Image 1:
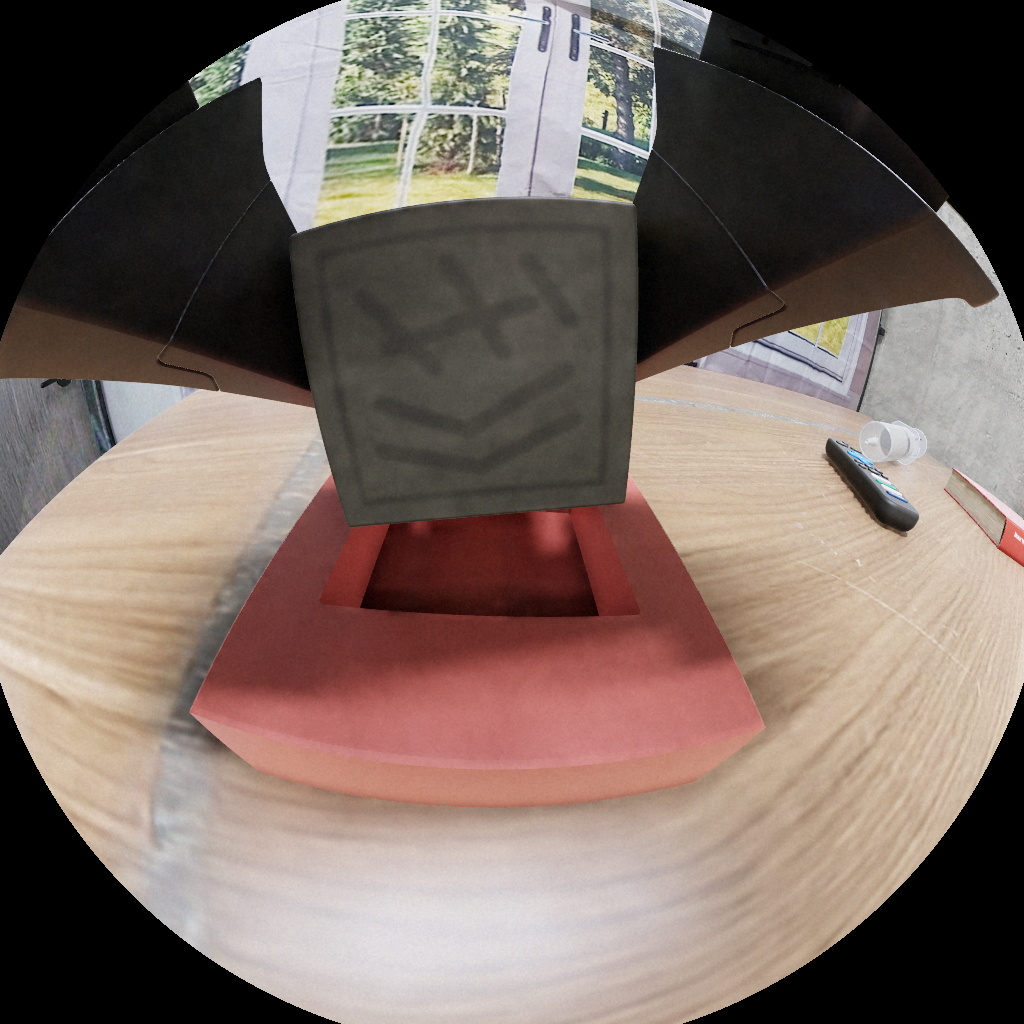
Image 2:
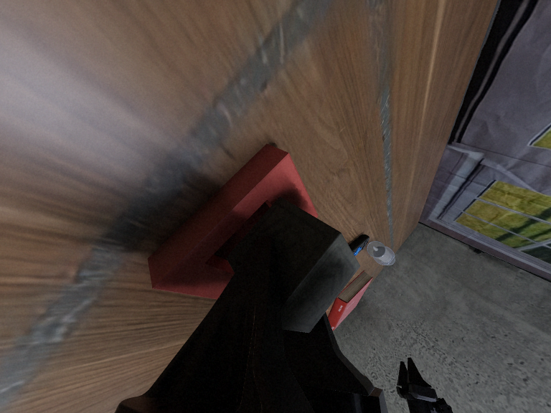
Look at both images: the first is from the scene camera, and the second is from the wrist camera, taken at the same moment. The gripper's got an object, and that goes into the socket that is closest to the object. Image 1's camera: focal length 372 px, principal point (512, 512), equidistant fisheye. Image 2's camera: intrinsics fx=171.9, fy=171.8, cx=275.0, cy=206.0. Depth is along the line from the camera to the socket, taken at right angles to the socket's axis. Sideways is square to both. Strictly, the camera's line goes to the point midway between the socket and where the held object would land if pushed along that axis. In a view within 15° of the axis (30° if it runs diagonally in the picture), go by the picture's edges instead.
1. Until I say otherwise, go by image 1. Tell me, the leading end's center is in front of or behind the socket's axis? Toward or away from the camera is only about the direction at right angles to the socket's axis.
behind
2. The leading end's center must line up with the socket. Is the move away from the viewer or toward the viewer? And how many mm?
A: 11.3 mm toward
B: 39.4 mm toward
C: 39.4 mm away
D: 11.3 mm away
A
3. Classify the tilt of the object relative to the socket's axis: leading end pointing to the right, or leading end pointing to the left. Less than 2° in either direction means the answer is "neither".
right
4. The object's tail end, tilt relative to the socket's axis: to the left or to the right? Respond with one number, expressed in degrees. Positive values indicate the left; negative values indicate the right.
7
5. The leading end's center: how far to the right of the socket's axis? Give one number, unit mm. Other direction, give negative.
-0.5
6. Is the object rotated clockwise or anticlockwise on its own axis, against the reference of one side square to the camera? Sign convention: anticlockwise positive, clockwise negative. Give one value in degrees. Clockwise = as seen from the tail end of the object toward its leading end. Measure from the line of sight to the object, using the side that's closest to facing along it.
-1
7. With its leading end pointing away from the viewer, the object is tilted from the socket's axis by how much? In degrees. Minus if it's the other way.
-2
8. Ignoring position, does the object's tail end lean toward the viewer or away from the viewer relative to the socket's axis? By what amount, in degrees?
2° away
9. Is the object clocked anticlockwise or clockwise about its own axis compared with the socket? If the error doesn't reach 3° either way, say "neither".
neither
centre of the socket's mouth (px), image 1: (482, 513)
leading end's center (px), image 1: (483, 455)
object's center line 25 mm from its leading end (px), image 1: (474, 352)
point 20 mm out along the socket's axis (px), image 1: (486, 431)
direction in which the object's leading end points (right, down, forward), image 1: [0.05, 0.85, 0.53]
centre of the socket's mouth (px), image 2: (256, 244)
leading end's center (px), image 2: (272, 241)
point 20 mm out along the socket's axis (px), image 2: (271, 261)
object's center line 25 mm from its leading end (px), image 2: (292, 260)
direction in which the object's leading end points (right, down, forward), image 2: [-0.56, -0.38, 0.74]
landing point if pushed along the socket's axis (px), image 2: (266, 234)
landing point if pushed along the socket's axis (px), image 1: (481, 488)
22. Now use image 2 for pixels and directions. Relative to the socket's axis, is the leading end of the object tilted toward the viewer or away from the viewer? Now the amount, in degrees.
7° away
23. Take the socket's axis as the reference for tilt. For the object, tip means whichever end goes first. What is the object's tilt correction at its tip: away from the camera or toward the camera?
The tip needs 7° toward the camera.
